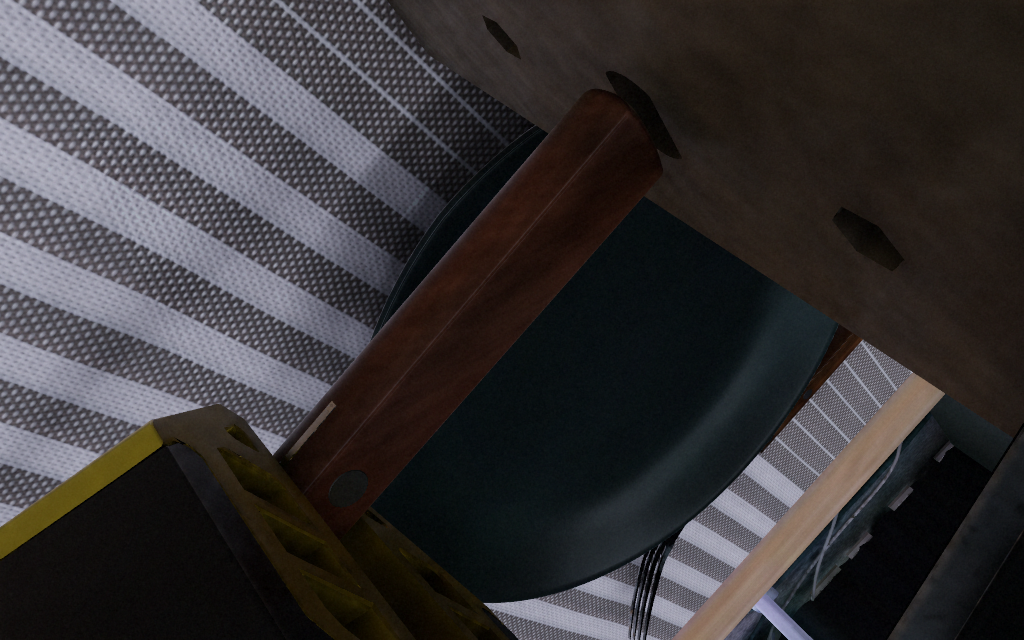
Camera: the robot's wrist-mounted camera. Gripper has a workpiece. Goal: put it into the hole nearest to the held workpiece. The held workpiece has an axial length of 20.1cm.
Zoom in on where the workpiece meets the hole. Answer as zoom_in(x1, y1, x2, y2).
zoom_in(310, 0, 810, 500)
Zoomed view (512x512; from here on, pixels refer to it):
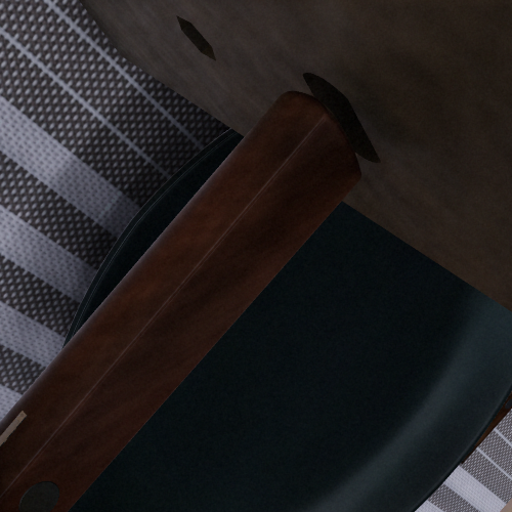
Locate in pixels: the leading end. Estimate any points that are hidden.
[332, 124]
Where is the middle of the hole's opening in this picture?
[341, 118]
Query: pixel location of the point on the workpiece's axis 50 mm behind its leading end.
[90, 405]
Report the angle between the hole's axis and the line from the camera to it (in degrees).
74°
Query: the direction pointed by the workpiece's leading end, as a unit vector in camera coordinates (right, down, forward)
[0.64, -0.76, 0.11]
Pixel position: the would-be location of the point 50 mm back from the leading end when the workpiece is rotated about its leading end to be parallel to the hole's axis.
[70, 382]
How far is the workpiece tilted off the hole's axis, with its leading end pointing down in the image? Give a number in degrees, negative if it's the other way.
-4
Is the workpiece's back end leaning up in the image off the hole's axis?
No
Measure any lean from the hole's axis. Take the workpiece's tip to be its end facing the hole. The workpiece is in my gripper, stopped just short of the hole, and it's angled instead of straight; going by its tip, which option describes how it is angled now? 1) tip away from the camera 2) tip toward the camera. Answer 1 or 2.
1
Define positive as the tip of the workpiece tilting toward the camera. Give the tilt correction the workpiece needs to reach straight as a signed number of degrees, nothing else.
6
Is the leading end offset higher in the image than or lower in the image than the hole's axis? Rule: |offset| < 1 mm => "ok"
ok
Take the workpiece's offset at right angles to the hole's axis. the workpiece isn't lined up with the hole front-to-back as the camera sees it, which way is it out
forward, toward the camera
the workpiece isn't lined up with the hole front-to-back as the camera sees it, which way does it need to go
back, away from the camera
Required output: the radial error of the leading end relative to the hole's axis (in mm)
7.9 mm
